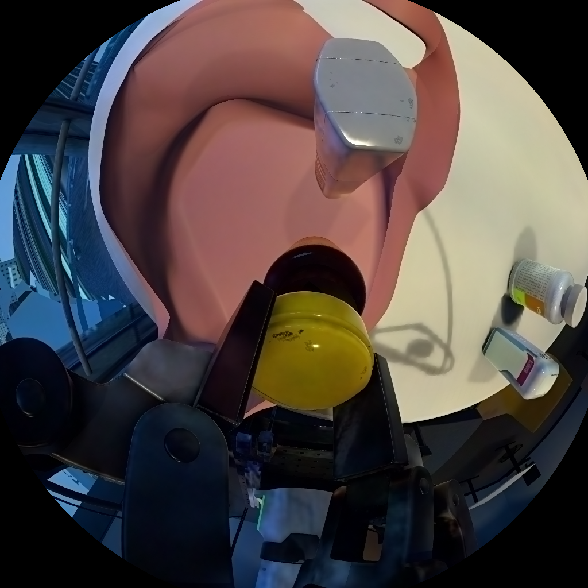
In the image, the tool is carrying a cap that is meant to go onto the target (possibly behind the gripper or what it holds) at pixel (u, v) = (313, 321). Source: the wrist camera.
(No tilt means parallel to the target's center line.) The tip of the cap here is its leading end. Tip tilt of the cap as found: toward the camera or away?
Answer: As found, the tip is tilted 13° toward the camera.

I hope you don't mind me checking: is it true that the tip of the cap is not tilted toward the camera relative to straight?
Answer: No

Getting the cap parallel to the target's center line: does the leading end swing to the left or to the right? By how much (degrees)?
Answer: 0 deg

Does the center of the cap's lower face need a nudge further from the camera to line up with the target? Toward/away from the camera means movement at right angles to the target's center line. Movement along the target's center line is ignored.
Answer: No

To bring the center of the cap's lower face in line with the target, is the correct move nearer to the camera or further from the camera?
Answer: Nearer

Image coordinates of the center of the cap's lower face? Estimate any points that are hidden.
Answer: (306, 343)

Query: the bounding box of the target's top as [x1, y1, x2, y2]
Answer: [268, 277, 358, 359]

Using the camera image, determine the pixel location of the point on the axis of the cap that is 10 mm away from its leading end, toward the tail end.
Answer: (304, 366)

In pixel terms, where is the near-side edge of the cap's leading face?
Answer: (308, 291)

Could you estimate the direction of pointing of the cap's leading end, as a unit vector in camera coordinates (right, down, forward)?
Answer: [0.10, -0.51, 0.86]

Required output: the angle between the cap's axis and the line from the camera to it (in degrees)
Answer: 44

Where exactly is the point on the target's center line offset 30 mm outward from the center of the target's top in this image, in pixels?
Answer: (312, 377)

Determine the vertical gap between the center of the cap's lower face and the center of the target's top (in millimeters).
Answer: 6

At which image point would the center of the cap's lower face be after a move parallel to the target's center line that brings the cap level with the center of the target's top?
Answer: (307, 334)

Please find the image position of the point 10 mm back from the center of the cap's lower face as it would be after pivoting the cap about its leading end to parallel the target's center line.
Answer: (305, 361)

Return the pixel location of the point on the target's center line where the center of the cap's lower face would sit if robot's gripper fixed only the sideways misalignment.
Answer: (313, 330)
